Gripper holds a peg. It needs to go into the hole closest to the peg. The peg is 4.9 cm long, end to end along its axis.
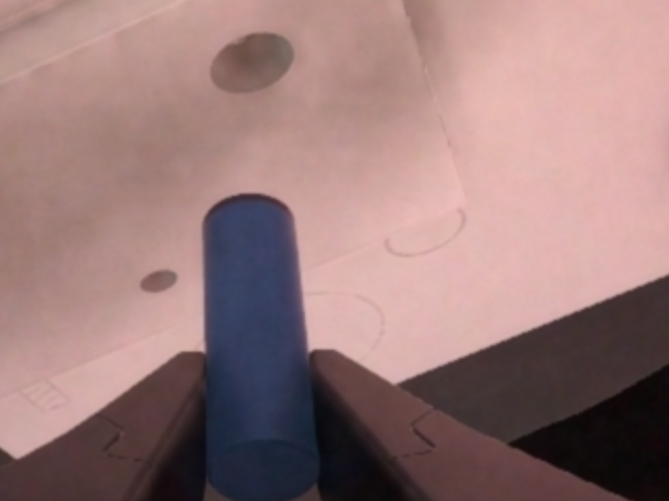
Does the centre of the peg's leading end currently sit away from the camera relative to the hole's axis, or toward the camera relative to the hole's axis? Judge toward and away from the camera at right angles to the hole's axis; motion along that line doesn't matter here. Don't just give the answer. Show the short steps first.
Leading end at (248, 224), hole at (252, 64)
Gap along the axis ≈ 37.8 mm
Pushed straight in, it lands at (195, 67)
Its miss has a component of 16.9 px toward the camera
Scale that way ≈ 3.37 px/mm
Offset = 16.9 / 3.37 = 5.0 mm
Answer: Toward

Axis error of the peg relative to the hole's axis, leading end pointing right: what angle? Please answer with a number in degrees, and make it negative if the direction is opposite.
10

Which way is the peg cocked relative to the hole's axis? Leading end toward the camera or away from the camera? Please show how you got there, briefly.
If it were straight, the peg would be seen about 57° from end-on
It's seen about 45° from end-on
Its tail end leans 57 - 45 = 12° toward the camera, so its leading end points away from the camera
Answer: Away
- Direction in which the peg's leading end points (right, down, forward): [-0.01, -0.64, 0.77]
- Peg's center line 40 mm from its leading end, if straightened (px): (320, 436)
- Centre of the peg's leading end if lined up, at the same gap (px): (311, 218)
